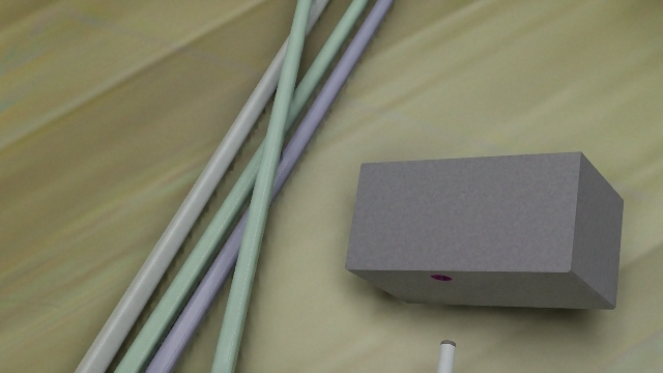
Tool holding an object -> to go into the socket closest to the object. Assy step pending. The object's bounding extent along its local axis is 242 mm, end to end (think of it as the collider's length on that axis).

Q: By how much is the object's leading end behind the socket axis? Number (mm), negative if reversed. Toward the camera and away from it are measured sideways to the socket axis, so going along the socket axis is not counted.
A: -0.1
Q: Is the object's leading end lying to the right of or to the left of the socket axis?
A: right
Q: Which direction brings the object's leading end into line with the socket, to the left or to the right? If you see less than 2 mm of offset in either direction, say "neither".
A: left
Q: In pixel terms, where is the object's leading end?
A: (448, 342)
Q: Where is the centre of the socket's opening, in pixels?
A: (441, 277)
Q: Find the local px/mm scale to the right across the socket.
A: 3.7
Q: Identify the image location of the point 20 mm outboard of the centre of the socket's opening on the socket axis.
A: (431, 351)
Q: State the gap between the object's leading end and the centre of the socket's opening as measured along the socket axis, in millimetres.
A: 17.1
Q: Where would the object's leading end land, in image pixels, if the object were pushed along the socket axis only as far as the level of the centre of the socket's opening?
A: (456, 279)
